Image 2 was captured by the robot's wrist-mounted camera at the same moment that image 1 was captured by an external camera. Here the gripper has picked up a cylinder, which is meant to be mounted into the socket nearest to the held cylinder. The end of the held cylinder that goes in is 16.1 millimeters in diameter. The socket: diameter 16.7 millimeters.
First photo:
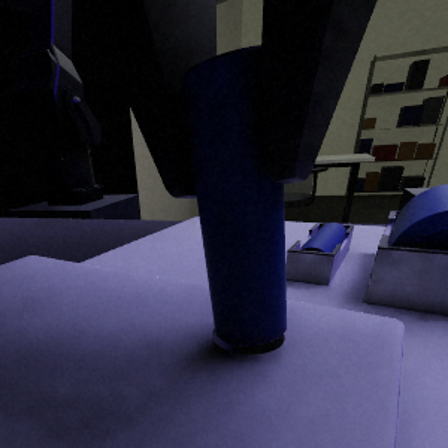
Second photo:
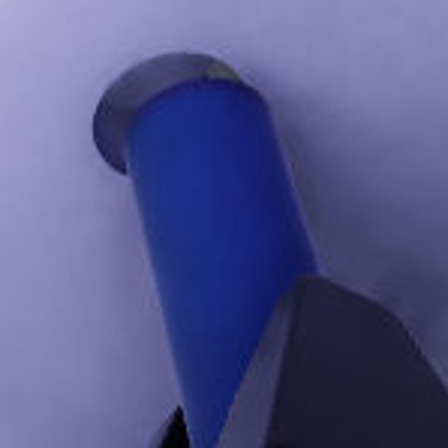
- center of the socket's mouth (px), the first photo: x=247, y=334
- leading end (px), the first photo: x=250, y=329
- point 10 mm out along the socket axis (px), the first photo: x=249, y=296
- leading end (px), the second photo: x=197, y=131
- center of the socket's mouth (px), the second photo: x=172, y=119
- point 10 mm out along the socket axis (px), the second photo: x=193, y=178
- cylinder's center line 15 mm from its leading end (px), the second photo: x=225, y=237
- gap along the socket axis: 2.6 mm
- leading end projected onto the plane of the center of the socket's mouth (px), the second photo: x=191, y=116
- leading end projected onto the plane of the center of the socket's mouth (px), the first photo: x=249, y=338

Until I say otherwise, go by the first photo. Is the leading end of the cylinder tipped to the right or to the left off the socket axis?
right

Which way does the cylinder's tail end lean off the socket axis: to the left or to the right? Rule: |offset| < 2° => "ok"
left

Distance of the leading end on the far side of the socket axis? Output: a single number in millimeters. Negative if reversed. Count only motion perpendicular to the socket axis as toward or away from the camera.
-2.0

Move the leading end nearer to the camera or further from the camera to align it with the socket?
further

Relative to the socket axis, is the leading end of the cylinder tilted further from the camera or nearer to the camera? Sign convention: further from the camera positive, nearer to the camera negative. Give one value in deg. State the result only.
-1

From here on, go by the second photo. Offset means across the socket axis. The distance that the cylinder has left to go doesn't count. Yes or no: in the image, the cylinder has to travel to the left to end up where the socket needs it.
Yes

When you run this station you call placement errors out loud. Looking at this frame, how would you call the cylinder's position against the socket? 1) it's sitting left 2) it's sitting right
2
